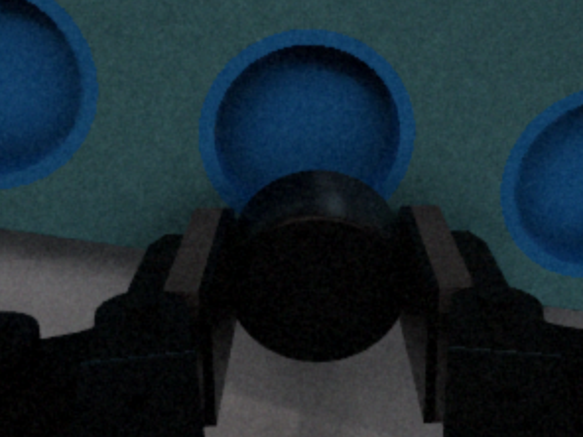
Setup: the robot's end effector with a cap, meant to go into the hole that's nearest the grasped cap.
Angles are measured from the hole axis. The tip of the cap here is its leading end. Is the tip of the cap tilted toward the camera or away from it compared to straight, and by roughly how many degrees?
Toward the camera, 4.3°

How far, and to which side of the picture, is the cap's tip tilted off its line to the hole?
4.2° to the right

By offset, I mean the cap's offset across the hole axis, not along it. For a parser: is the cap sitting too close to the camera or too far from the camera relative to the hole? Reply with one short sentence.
It is too far from the camera.

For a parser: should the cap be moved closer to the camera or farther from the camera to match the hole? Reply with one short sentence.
It should be moved closer to the camera.

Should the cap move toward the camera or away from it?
toward
